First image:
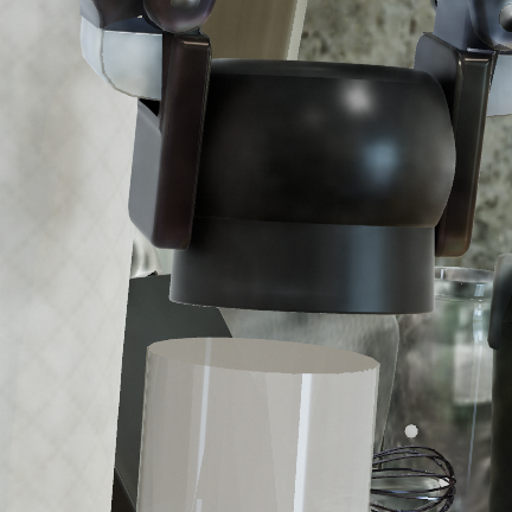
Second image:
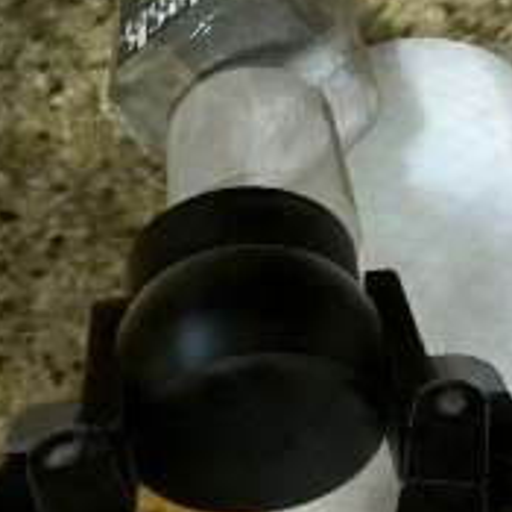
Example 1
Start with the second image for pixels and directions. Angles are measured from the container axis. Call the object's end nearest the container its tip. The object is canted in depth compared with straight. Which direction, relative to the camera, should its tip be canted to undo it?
Away from the camera

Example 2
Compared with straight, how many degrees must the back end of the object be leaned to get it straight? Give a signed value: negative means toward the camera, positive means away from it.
-5°

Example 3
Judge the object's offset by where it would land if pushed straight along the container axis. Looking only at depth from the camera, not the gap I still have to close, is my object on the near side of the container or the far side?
It's on the near side.

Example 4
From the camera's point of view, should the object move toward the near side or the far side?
Toward the far side.

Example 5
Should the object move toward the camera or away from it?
away

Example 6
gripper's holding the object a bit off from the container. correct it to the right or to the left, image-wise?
to the right

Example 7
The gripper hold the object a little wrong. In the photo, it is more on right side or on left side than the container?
Left side

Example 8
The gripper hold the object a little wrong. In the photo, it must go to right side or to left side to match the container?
Right side
